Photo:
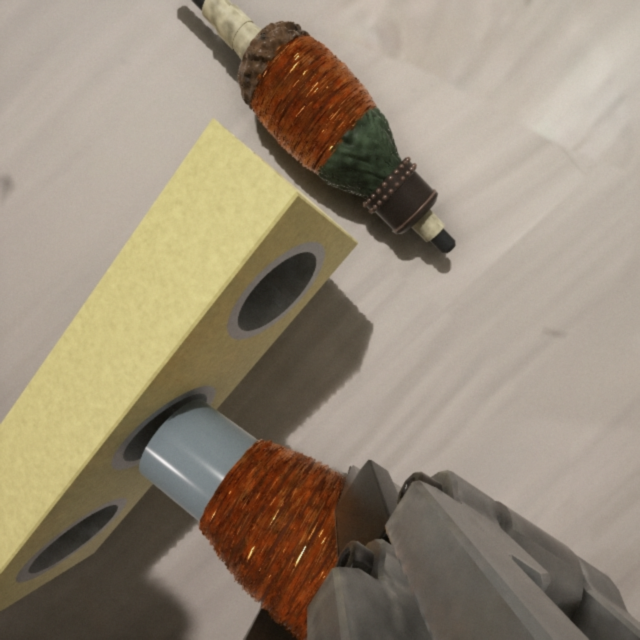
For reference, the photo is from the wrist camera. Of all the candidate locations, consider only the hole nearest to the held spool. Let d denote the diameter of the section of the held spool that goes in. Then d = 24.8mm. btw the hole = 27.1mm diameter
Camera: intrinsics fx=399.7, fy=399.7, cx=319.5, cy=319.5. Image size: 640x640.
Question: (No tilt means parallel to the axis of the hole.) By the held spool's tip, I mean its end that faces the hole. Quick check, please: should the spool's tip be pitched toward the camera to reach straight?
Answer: Yes

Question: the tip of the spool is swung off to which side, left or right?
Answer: left
